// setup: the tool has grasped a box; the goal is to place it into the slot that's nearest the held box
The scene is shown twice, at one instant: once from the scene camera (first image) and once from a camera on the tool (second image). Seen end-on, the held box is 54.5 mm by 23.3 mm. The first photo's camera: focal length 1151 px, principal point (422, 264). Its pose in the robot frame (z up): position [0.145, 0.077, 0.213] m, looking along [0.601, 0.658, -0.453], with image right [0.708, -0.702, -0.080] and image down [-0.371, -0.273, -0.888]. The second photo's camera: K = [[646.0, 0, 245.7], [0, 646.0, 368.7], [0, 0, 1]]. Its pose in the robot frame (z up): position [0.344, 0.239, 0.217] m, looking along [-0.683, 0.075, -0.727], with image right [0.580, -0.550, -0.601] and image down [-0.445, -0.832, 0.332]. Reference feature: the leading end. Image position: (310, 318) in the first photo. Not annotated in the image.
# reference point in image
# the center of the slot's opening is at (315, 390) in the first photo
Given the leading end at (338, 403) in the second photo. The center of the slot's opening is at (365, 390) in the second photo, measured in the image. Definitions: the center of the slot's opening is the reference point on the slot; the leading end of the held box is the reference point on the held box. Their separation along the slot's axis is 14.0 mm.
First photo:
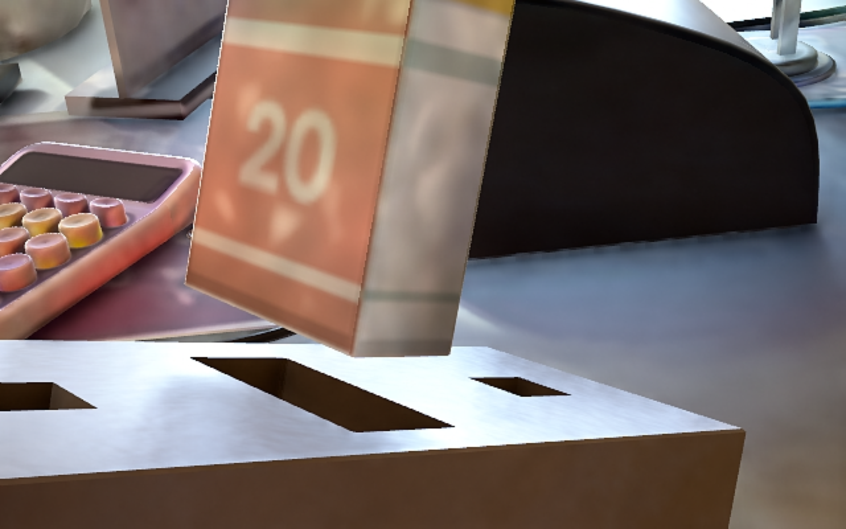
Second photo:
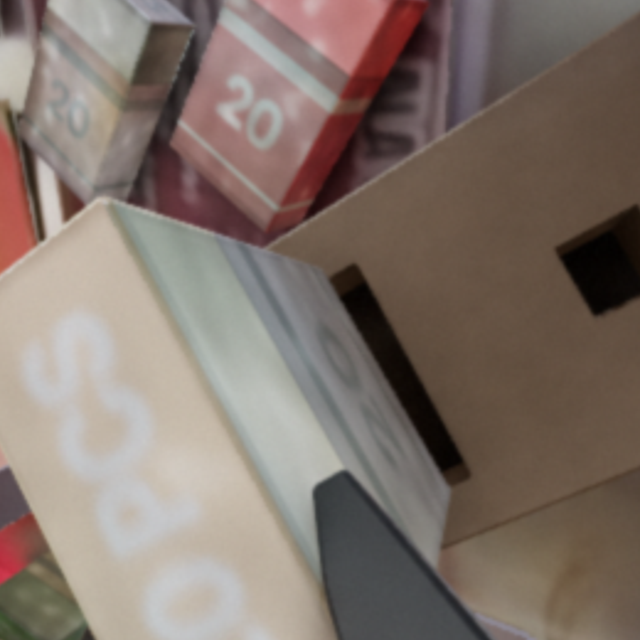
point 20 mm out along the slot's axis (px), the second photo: (348, 396)
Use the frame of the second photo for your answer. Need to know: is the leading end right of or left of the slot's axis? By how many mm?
left, 3 mm
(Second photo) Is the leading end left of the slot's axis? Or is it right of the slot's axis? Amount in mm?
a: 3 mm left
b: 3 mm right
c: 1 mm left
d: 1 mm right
a
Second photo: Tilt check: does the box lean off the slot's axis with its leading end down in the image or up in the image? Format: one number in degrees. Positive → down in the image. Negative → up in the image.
-2
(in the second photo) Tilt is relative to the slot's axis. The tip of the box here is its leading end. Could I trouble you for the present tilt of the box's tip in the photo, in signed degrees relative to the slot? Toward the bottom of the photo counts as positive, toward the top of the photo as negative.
-2°
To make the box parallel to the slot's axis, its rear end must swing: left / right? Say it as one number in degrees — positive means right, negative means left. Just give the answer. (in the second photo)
-1
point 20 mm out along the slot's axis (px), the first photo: (331, 288)
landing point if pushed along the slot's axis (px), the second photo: (351, 398)
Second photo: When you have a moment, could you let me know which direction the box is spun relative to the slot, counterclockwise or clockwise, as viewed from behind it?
Counterclockwise
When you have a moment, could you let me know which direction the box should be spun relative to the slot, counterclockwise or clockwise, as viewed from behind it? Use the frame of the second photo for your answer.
Clockwise
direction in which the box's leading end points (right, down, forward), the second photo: [0.34, -0.07, 0.94]
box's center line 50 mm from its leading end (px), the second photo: (264, 445)
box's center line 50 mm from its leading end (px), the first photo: (354, 55)
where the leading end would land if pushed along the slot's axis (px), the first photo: (299, 390)
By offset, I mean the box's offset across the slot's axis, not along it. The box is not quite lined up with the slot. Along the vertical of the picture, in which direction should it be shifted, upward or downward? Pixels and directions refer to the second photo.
Upward
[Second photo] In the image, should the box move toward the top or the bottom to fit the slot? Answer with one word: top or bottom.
top
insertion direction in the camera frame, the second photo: [0.35, -0.03, 0.94]
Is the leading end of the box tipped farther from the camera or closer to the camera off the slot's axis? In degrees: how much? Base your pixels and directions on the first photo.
farther, 2°
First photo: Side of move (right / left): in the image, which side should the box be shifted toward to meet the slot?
Right
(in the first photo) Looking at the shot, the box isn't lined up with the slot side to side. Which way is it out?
Left
